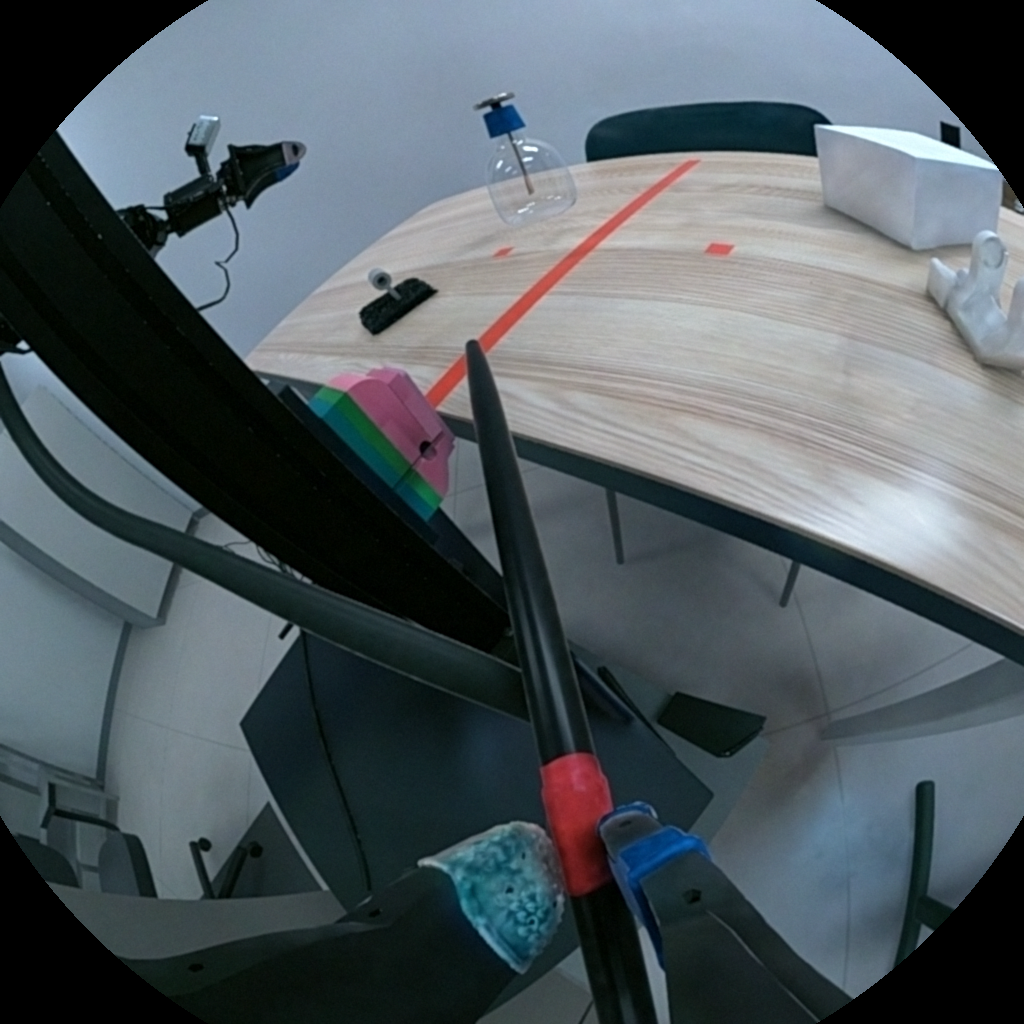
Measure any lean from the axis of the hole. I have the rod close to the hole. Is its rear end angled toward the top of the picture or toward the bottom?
Bottom

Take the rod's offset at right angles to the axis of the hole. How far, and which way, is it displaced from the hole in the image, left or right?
4 mm right

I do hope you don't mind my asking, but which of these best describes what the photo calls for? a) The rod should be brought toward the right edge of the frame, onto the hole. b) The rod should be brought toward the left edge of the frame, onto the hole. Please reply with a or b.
b

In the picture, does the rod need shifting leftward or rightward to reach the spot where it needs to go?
It needs shifting leftward.

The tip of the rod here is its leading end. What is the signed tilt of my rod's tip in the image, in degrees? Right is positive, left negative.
15°

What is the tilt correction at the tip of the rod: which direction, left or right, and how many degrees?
Left, 15°

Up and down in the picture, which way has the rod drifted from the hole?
Up

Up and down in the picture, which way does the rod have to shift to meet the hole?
Down
